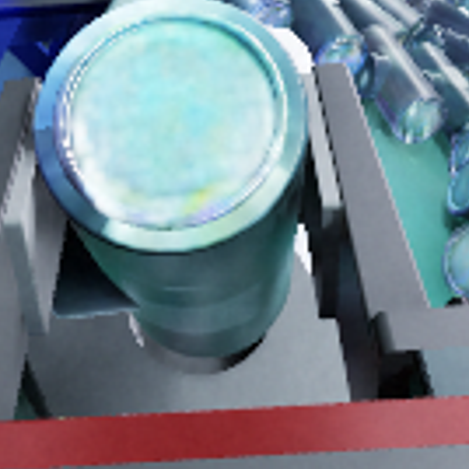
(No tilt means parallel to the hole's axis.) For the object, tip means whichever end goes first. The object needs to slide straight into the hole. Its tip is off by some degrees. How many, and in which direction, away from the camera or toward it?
3 degrees, away from the camera.
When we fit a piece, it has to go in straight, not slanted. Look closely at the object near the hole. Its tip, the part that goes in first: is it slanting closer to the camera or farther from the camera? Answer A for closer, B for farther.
B
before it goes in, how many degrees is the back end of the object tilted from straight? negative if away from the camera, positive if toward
+3°
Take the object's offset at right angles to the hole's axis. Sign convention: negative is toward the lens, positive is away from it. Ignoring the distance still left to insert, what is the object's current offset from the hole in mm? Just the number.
-6.0
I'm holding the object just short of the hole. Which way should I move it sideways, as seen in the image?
Left.
